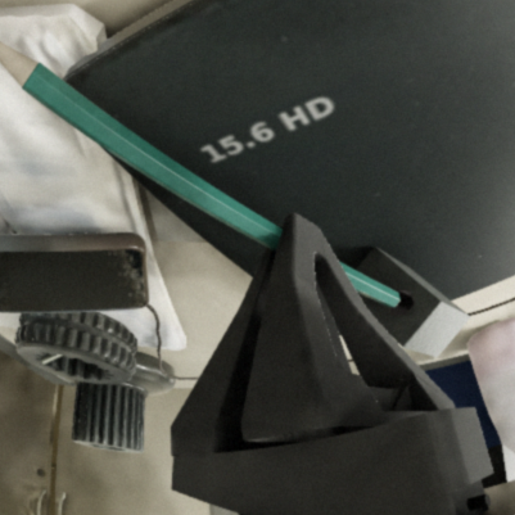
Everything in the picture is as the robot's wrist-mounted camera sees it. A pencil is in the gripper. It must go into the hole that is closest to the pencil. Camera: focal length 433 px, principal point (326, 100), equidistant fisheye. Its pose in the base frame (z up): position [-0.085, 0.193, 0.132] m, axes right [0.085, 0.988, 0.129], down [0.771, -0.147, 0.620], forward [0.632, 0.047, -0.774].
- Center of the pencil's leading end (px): (393, 299)
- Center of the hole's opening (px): (401, 302)
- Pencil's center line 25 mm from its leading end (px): (362, 284)
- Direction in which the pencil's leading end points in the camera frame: [0.60, 0.57, 0.56]
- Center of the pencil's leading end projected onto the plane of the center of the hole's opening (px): (403, 304)
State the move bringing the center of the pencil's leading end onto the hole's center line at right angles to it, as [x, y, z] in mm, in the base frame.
[0.6, -0.9, -1.6]
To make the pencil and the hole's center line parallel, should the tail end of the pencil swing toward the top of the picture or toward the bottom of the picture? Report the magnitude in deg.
0 degrees
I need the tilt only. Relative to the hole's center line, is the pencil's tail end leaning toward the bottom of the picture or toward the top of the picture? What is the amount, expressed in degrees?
0 degrees
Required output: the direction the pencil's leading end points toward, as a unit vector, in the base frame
[0.84, 0.54, 0.00]
